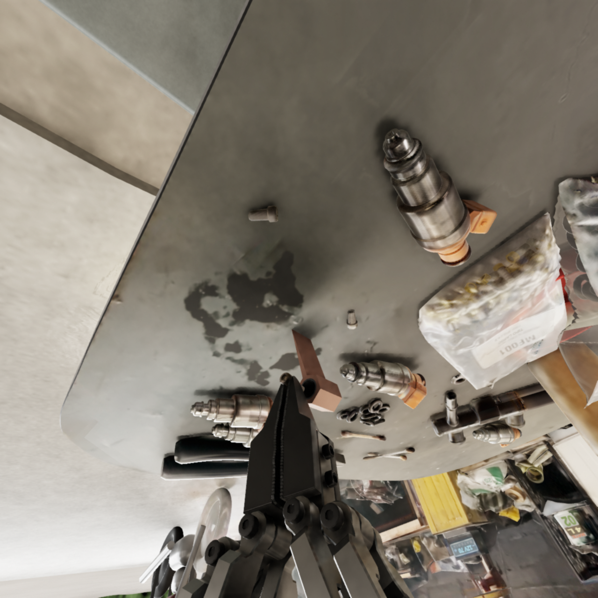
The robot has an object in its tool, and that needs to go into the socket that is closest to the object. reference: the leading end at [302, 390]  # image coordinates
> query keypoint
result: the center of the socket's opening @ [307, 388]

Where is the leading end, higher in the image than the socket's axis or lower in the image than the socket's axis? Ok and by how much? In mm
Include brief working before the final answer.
Leading end at [302, 390], socket at [307, 388]
Gap along the axis ≈ 2.5 mm
Pushed straight in, it lands at [305, 391]
Its miss has a component of 3.4 px toward the bottom of the picture
Scale that way ≈ 1.97 px/mm
Offset = 3.4 / 1.97 = 1.7 mm
Answer: lower, 1.7 mm
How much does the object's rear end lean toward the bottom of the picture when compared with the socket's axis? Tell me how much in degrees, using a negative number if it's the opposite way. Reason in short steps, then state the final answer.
Leading end at [302, 390]
10 mm back along its center line: [290, 381]
If it were straight, that would be at [289, 384]
The difference has a component of 3.2 px toward the top of the picture
At about 2.06 px/mm, that's 3.2 / 2.06 = 1.6 mm
Its rear end leans asin(1.6 / 10) = 9° that way, so its leading end points toward the bottom of the picture
Answer: -9
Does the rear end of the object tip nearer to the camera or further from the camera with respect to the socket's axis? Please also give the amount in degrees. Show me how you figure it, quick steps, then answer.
If it were straight, the object would be seen about 45° from end-on
It's seen about 47° from end-on
Its rear end leans 47 - 45 = 2° further from the camera, so its leading end points nearer to the camera
Answer: further, 2°
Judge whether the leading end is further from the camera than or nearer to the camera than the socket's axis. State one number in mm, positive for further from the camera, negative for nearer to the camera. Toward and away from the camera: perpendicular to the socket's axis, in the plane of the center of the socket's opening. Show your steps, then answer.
Leading end at [302, 390], socket at [307, 388]
Gap along the axis ≈ 2.5 mm
Pushed straight in, it lands at [305, 391]
Its miss has a component of 1.3 px further from the camera
Scale that way ≈ 1.38 px/mm
Offset = 1.3 / 1.38 = 0.9 mm
Answer: +0.9
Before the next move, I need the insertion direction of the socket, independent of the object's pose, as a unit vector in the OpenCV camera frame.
[0.66, 0.45, 0.60]
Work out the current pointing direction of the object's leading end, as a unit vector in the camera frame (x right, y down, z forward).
[0.62, 0.58, 0.53]
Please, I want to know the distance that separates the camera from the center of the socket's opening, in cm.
16.8 cm
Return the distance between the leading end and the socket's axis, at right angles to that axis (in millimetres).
2.0 mm
